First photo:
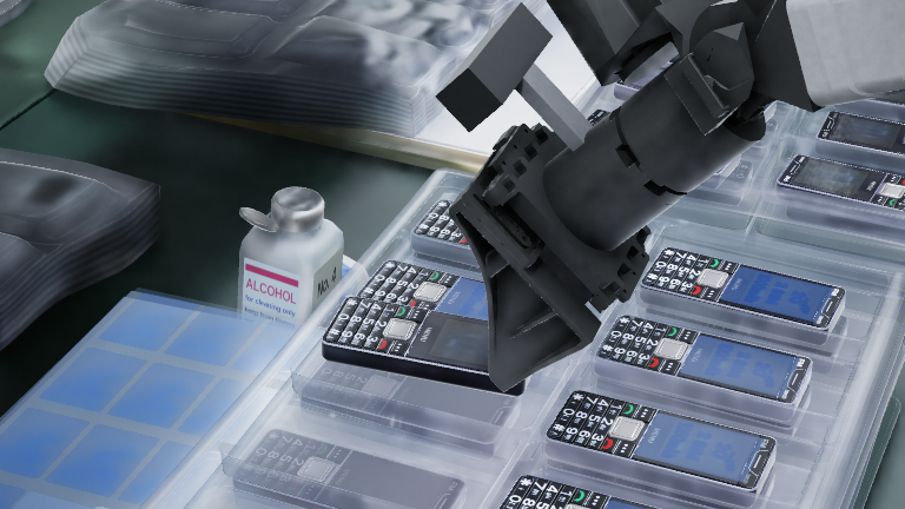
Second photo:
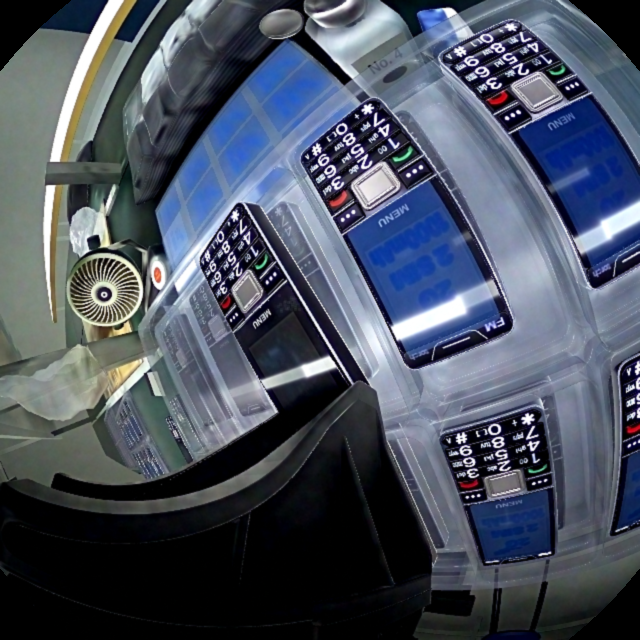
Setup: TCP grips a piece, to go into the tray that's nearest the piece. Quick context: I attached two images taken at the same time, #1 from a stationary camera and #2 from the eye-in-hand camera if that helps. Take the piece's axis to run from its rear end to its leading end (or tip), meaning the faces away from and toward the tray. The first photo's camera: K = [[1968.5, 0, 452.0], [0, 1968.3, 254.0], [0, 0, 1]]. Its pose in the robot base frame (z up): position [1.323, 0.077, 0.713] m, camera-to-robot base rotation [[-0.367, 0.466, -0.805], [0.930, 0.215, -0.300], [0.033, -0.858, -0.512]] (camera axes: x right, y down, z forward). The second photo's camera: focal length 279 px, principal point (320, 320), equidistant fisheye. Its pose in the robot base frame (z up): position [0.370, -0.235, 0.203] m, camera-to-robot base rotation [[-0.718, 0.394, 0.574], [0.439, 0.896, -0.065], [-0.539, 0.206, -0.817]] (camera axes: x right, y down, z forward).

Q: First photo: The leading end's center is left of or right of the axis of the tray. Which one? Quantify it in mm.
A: 0.6 mm right

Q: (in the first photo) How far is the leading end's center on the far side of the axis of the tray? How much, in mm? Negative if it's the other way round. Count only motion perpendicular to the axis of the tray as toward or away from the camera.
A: 0.4

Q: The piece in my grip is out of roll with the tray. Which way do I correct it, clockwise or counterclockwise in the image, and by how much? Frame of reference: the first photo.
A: Clockwise, by 6°.

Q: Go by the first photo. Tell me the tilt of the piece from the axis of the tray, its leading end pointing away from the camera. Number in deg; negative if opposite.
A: 1

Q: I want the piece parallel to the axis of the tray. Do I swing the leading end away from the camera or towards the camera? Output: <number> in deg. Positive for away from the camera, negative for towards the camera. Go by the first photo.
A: -1
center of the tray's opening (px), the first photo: (430, 362)
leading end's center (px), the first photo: (432, 357)
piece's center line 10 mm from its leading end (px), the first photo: (432, 342)
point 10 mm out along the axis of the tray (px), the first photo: (431, 347)
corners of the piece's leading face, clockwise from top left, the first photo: (348, 316), (541, 352), (521, 400), (320, 361)
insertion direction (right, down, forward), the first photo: [-0.03, 0.86, 0.51]
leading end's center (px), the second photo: (285, 319)
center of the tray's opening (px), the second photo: (288, 317)
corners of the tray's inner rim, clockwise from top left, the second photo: (284, 158), (418, 423), (296, 446), (204, 246)
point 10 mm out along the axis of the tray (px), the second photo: (275, 321)
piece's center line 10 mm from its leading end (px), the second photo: (271, 323)
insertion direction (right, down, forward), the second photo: [0.54, -0.21, 0.82]
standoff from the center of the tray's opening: 3.4 mm
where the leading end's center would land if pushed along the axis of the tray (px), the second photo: (289, 318)
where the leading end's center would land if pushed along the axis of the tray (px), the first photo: (431, 362)

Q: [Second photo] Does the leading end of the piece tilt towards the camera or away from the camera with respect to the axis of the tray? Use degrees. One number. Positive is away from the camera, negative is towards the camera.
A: 0

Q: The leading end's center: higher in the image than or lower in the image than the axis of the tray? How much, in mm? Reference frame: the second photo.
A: 0.3 mm lower
